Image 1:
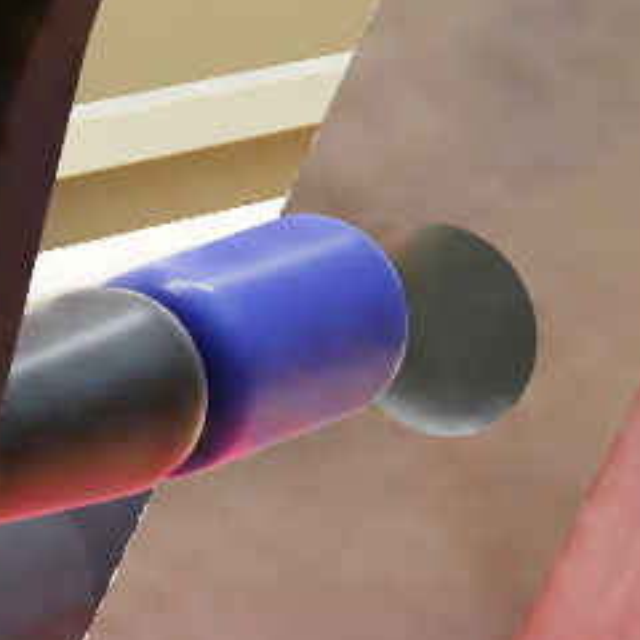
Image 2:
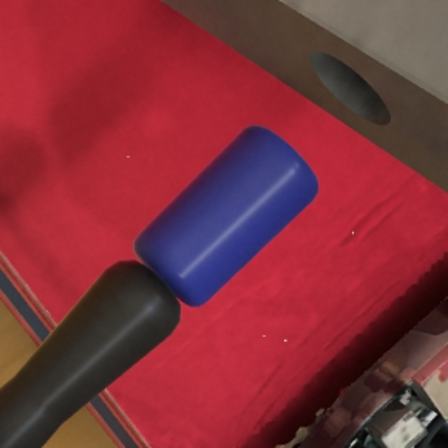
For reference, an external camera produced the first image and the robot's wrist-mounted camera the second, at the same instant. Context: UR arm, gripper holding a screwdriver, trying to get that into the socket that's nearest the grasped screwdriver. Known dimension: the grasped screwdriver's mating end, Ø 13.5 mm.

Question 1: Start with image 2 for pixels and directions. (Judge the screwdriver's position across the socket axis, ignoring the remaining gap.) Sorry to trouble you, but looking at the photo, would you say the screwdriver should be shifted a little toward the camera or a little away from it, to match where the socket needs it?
away
